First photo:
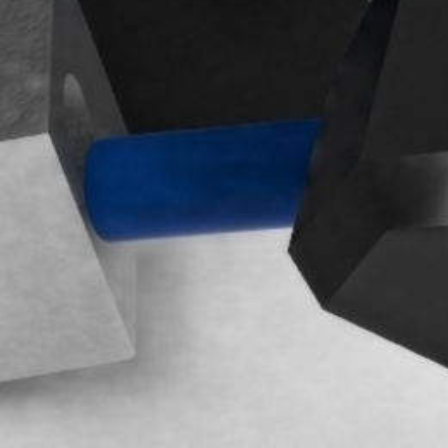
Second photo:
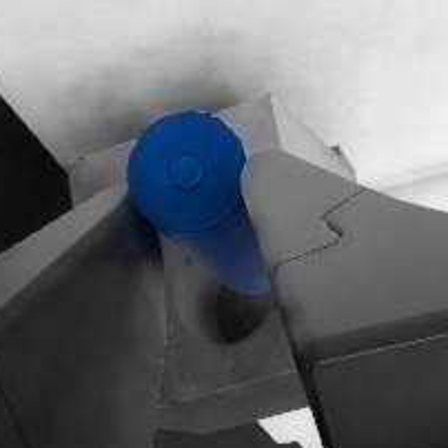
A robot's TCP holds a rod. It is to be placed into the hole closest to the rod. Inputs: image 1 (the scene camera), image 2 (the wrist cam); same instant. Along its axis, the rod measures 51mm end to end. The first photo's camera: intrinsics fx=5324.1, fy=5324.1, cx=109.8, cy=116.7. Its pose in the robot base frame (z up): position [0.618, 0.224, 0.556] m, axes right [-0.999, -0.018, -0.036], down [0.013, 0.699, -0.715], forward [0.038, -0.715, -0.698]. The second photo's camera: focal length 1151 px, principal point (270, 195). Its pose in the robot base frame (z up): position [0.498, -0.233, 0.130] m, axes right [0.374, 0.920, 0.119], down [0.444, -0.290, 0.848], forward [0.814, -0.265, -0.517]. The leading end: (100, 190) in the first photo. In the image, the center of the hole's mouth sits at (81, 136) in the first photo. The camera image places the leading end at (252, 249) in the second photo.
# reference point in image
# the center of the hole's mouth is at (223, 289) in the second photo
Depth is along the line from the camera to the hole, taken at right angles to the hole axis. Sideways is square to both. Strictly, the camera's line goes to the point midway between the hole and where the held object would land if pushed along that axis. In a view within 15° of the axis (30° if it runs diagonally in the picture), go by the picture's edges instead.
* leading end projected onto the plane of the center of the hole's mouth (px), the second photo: (256, 251)
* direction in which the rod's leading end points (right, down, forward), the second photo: [0.14, 0.23, 0.96]

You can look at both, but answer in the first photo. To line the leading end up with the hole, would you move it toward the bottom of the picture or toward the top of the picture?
up

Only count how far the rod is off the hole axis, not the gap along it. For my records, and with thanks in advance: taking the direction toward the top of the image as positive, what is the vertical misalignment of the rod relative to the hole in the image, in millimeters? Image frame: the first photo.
-7.7 mm
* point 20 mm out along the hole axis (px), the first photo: (223, 110)
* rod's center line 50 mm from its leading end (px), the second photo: (186, 170)
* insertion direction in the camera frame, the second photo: [0.34, 0.24, 0.91]
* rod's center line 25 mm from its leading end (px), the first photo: (271, 176)

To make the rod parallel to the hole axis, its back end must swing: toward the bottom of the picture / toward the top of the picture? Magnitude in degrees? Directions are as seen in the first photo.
up, 5°

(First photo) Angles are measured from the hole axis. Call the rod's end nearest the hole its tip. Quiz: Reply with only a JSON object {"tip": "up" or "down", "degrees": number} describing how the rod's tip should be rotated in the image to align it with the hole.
{"tip": "down", "degrees": 5}
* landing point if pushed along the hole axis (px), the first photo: (88, 193)

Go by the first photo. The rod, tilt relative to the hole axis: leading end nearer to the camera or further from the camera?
further

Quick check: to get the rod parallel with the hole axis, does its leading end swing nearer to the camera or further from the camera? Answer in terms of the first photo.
nearer
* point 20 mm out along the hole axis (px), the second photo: (170, 266)

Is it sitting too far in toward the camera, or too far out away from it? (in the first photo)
Too far in toward the camera

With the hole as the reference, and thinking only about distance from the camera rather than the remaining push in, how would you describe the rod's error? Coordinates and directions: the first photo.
Closer to the camera than the target
